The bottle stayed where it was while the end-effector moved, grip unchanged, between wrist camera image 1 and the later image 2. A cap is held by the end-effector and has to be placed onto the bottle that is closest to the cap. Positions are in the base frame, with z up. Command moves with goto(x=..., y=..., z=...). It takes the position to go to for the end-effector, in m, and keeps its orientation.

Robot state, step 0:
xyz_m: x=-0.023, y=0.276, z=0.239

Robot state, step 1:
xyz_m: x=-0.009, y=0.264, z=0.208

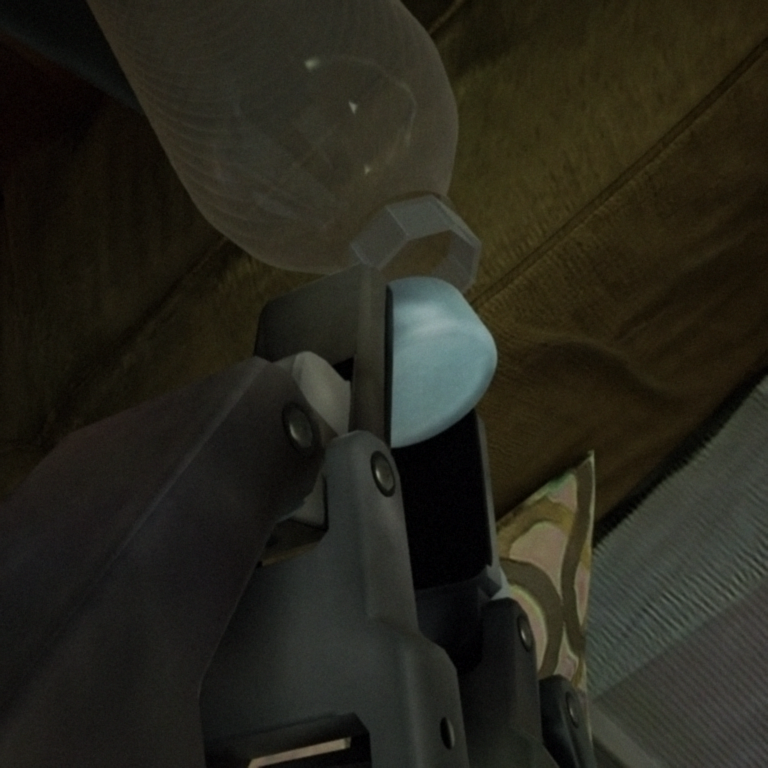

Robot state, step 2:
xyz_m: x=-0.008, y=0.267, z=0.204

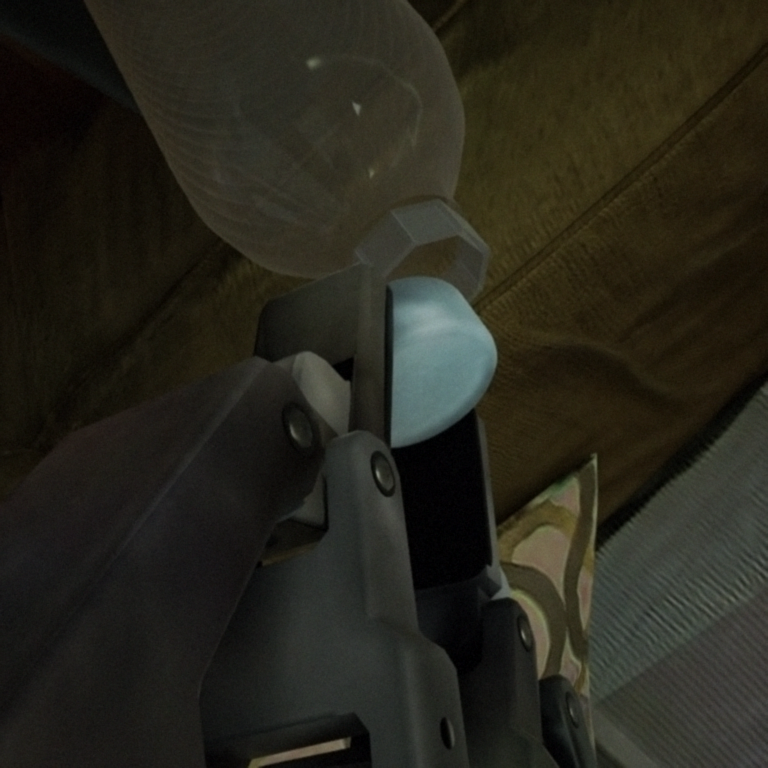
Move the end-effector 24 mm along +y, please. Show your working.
Now at x=-0.008, y=0.267, z=0.204
Move by x=0.000, y=0.024, z=0.000
x: -0.008 + 0.000 = -0.008
y: 0.267 + 0.024 = 0.291
z: 0.204 + 0.000 = 0.204
So: goto(x=-0.008, y=0.291, z=0.204)
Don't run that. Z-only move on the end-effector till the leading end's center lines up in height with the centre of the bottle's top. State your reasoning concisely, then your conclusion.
Now at x=-0.008, y=0.267, z=0.204
Move by x=0.000, y=0.000, z=-0.004
x: -0.008 + 0.000 = -0.008
y: 0.267 + 0.000 = 0.267
z: 0.204 - 0.004 = 0.200
So: goto(x=-0.008, y=0.267, z=0.200)
